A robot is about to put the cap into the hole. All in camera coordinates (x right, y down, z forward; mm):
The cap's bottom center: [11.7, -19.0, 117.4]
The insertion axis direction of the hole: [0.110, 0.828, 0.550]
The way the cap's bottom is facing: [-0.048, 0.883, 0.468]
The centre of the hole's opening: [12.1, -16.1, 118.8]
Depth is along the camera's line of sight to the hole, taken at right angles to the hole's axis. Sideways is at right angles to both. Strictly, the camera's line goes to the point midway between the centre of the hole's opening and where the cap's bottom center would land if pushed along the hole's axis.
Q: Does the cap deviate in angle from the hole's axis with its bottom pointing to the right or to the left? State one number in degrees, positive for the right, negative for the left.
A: -9

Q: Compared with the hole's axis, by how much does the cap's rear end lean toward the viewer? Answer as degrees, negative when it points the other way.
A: -6

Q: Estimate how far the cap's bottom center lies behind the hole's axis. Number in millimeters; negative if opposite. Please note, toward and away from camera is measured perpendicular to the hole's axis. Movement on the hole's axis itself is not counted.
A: 0.4
